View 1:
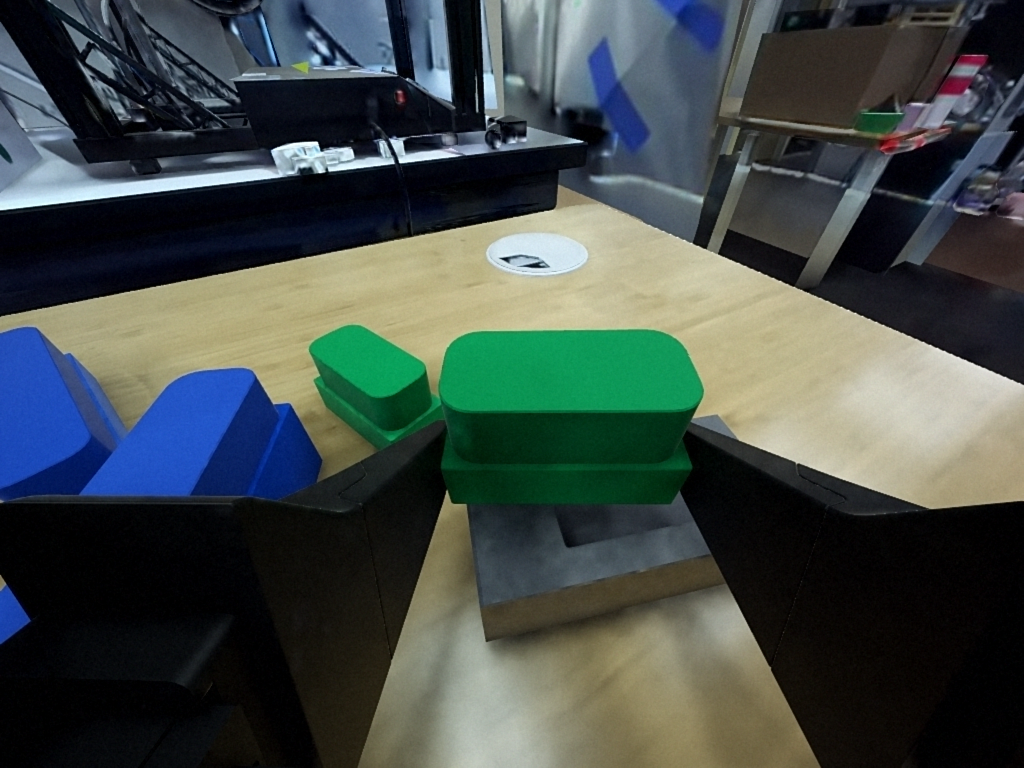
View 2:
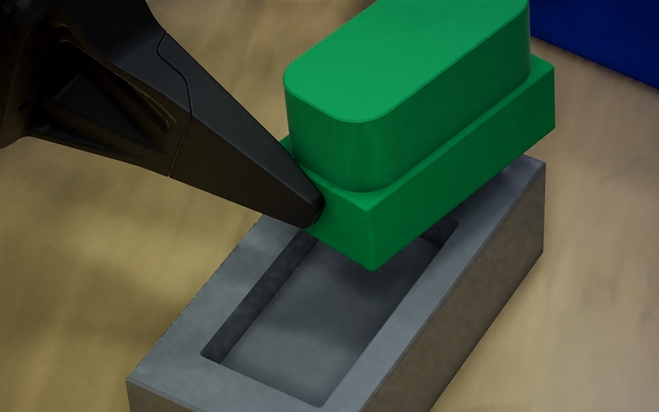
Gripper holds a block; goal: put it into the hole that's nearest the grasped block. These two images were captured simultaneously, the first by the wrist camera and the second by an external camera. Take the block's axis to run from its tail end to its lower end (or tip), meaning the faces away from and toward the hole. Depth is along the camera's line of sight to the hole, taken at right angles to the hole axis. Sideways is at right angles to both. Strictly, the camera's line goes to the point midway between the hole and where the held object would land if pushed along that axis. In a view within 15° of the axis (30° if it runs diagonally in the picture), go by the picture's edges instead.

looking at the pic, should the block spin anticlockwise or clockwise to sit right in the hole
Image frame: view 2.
anticlockwise

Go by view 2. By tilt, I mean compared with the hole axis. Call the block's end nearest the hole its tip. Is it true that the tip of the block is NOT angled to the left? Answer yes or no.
yes

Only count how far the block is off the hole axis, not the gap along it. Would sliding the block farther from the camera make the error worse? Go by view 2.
Yes

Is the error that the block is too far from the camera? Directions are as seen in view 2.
Yes

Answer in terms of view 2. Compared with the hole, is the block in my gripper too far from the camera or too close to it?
It's too far from the camera.

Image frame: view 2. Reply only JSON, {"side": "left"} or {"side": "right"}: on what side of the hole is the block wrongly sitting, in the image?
{"side": "right"}

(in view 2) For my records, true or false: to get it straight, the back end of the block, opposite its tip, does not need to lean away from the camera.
True

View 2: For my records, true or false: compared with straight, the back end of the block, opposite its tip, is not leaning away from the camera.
False

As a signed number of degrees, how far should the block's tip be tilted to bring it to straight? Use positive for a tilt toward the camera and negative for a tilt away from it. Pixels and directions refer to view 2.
-4°
